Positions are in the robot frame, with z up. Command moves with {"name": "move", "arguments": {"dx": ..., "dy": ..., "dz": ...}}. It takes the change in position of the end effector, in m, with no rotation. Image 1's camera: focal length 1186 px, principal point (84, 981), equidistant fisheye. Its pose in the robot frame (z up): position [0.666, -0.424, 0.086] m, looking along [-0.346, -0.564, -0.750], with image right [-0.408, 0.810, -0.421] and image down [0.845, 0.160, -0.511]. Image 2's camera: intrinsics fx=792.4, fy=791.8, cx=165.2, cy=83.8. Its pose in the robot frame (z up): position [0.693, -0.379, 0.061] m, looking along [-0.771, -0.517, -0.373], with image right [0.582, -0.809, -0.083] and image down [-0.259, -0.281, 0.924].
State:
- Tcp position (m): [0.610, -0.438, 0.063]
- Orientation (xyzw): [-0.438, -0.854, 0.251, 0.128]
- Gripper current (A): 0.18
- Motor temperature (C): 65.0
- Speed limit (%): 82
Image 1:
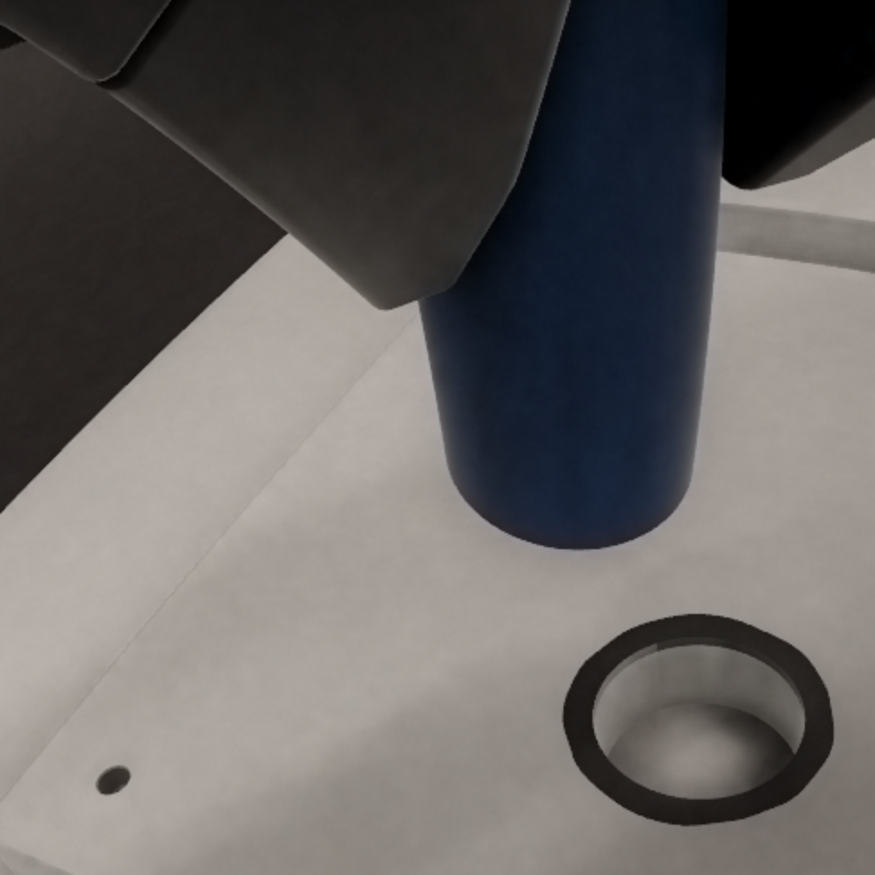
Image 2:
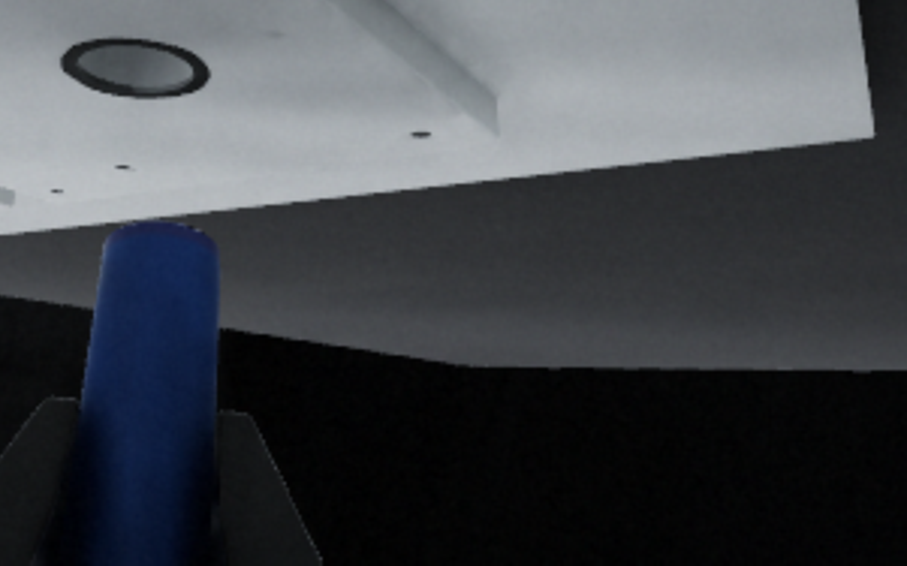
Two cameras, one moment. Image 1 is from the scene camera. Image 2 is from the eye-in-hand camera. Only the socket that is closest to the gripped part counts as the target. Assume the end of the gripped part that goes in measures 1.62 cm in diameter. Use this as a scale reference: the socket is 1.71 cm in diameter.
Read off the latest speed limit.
82%
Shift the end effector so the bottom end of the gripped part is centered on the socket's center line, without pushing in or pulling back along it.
{"name": "move", "arguments": {"dx": -0.001, "dy": 0.007, "dz": 0.000}}
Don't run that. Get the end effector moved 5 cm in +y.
{"name": "move", "arguments": {"dx": 0.000, "dy": 0.050, "dz": 0.000}}
